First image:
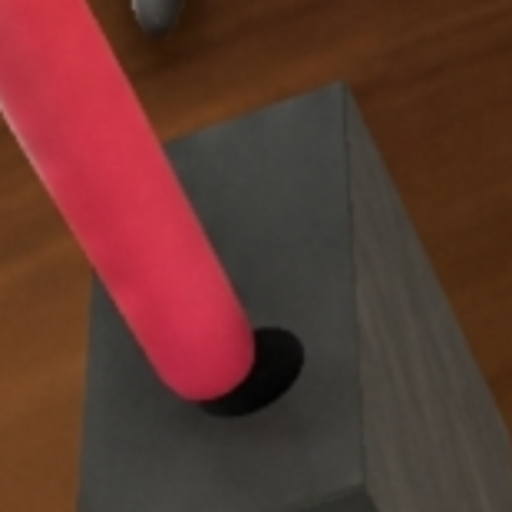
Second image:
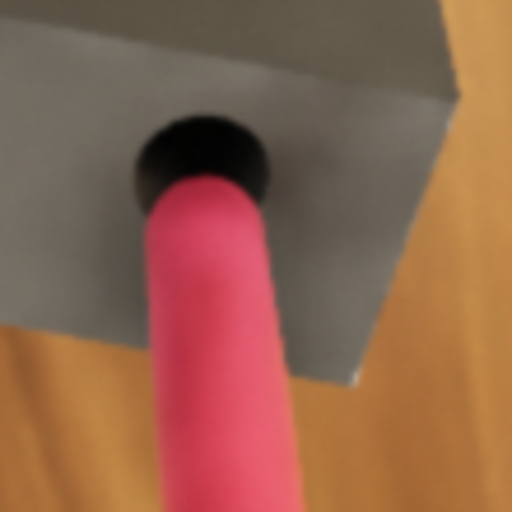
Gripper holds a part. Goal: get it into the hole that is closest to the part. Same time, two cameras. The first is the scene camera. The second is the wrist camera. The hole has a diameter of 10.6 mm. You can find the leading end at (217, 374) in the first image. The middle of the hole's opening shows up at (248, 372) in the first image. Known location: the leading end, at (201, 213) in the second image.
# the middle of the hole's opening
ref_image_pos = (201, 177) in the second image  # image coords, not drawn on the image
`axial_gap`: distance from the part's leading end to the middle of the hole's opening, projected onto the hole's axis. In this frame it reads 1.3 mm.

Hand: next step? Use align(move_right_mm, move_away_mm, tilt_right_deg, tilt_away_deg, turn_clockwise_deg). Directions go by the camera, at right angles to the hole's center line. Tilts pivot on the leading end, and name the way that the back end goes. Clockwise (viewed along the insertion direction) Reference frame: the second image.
align(0.2, -2.4, 0, 1, 0)
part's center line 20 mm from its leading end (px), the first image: (123, 204)
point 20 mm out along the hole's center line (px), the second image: (214, 323)
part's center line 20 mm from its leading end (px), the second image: (216, 357)
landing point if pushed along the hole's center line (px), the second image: (200, 205)
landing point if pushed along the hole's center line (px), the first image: (223, 384)
